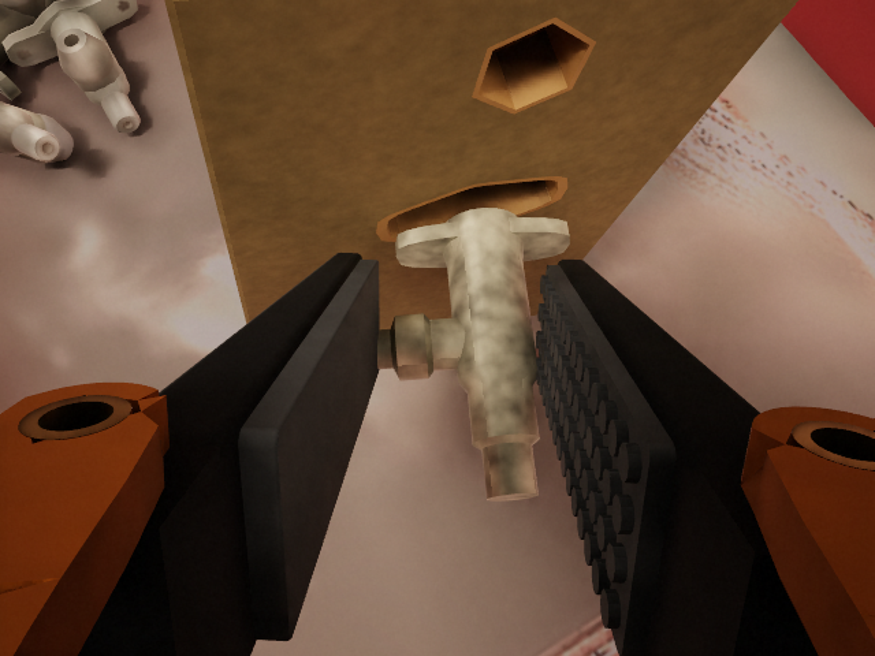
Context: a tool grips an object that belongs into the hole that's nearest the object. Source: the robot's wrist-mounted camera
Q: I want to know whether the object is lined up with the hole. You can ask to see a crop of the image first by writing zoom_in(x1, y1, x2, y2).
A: zoom_in(160, 50, 620, 510)
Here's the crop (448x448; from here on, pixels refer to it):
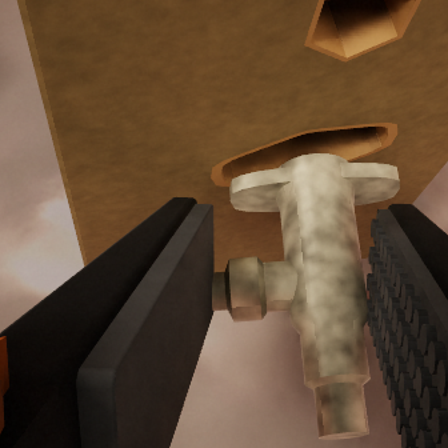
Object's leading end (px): (312, 174)
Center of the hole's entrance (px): (304, 155)
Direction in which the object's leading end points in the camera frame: [-0.08, -0.92, 0.37]
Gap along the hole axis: 4.2 mm
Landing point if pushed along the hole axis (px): (307, 156)
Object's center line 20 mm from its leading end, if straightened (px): (341, 269)

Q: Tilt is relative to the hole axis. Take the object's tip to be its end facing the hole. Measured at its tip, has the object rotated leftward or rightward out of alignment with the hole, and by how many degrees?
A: Rightward, 9°

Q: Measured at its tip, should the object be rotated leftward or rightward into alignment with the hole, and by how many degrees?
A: Leftward, 9°

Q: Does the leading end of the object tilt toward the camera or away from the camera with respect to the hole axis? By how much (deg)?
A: Away, 5°

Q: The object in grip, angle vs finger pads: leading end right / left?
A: Left

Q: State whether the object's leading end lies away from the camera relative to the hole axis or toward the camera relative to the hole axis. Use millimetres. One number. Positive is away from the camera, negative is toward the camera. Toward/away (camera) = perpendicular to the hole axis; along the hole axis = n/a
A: 0.5

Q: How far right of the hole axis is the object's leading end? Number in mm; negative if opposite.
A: 0.4

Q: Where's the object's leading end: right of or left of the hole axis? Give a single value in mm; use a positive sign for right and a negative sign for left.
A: 0.4
